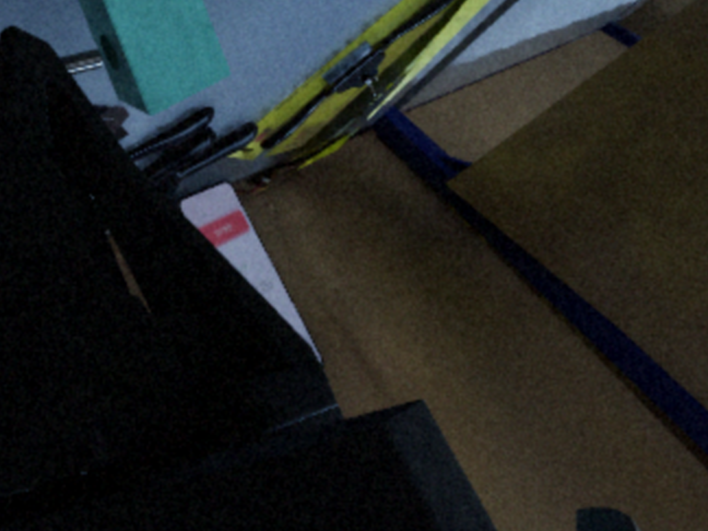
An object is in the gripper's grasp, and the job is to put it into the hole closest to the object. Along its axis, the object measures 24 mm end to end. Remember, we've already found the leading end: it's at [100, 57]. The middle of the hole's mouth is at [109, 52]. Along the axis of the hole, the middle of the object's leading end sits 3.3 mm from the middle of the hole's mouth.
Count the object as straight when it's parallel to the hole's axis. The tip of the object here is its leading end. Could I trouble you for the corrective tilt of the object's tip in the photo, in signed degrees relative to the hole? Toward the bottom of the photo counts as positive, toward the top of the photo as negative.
-12°
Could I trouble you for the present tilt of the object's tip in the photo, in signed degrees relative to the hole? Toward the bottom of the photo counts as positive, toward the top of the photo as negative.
+12°
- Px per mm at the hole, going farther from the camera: 1.1
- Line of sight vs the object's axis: 76 deg
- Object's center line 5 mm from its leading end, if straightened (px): [83, 66]
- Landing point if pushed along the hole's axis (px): [111, 52]
